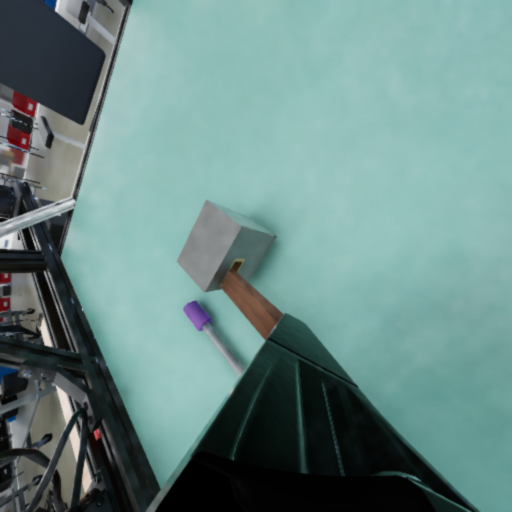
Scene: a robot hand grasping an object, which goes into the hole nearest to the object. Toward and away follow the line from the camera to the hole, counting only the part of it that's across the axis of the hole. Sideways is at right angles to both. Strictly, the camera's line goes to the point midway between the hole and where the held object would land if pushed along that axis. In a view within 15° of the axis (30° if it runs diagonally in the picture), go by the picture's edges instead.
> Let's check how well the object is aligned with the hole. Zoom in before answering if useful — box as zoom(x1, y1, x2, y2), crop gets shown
zoom(190, 240, 310, 360)
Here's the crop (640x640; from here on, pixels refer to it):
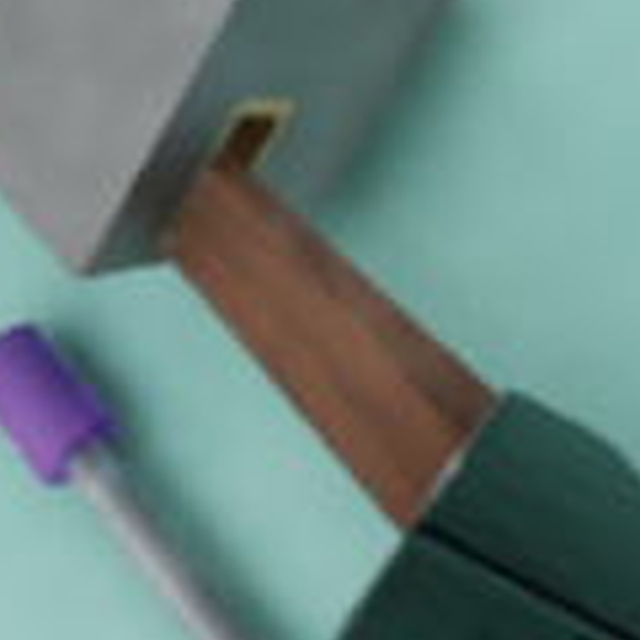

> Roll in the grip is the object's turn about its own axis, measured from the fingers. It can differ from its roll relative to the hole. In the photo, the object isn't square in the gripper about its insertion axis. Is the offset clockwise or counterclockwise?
Counterclockwise

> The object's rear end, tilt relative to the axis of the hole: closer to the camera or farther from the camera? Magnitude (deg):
Closer, 1°

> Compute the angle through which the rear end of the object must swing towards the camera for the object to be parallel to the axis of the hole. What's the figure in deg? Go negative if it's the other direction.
-1

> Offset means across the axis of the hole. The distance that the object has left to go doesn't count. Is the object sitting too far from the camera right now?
No
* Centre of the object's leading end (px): (195, 204)
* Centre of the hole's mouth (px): (227, 173)
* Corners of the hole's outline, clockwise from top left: (239, 114), (282, 114), (215, 227), (169, 234)
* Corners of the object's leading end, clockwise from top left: (201, 156), (228, 149), (189, 248), (163, 258)
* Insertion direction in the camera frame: [-0.70, -0.57, 0.43]
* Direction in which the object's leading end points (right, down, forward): [-0.69, -0.57, 0.45]
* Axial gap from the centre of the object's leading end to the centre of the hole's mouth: 1.8 mm
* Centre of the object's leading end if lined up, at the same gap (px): (237, 183)
